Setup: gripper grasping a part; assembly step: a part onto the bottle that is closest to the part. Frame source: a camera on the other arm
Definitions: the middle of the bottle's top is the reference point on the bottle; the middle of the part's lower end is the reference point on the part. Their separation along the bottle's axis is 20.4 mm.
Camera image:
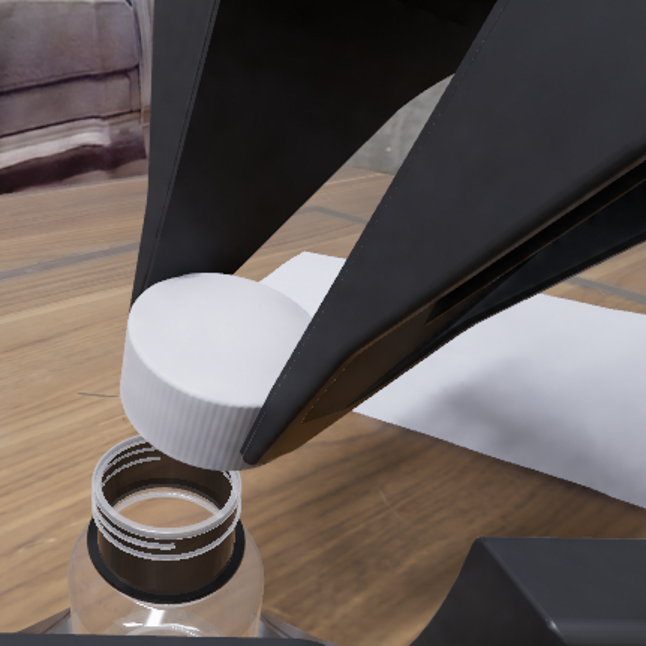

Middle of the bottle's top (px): [166, 475]
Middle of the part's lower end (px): [210, 400]
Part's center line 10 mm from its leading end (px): [220, 364]
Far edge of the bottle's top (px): [169, 429]
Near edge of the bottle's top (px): [162, 534]
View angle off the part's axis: 44°
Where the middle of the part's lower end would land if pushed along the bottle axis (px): [207, 478]
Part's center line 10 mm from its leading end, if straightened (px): [212, 357]

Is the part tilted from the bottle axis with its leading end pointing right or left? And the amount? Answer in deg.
8° left

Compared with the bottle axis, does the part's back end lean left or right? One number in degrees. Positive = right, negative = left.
8

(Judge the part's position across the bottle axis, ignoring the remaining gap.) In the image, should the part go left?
Yes

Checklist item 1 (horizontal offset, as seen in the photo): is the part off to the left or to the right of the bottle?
Right

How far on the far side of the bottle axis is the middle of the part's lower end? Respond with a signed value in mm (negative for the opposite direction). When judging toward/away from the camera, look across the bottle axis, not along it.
-0.3

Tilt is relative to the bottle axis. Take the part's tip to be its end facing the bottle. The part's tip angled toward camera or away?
away
